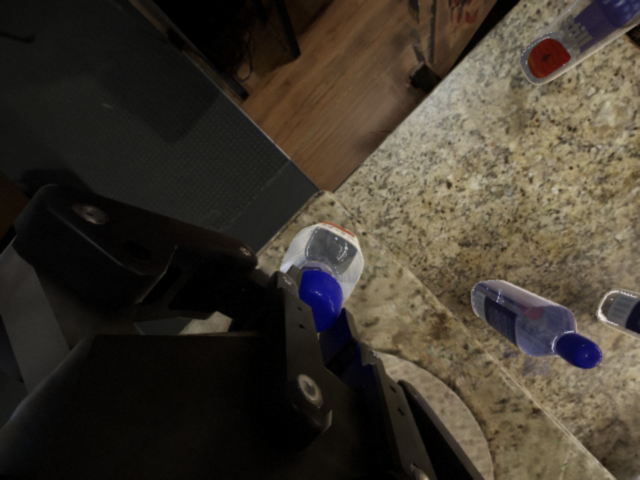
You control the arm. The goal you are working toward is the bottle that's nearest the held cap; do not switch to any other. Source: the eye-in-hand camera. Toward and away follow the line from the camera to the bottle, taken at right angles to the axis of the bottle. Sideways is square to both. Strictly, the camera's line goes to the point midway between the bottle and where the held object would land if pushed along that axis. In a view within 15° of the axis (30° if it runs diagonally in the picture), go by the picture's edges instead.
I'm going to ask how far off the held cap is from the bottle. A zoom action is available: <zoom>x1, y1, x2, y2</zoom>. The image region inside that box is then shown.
<zoom>260, 240, 360, 340</zoom>
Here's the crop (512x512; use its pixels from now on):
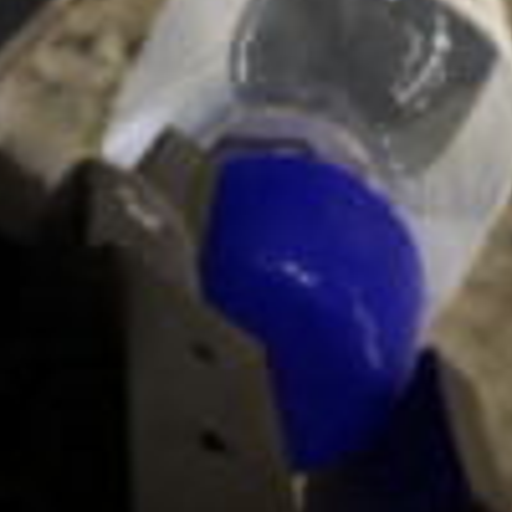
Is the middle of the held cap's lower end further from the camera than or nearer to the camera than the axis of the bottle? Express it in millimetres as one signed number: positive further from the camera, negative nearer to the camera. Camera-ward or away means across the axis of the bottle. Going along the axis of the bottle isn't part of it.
-2.4
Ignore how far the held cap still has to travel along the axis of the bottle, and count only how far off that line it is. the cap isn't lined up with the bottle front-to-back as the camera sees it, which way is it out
forward, toward the camera
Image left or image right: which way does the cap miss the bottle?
Image right
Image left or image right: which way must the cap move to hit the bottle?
Image left
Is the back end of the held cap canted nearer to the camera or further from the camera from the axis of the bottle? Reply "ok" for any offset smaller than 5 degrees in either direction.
further
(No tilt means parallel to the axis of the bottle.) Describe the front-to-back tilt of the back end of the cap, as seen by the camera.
Leaning away from the camera
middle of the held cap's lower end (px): (291, 267)
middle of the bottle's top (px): (262, 234)
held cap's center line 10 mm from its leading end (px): (271, 316)
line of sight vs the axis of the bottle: 18 degrees
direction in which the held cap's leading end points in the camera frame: [0.21, -0.35, 0.91]
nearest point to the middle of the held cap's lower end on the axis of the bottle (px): (245, 266)
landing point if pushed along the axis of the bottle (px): (305, 234)
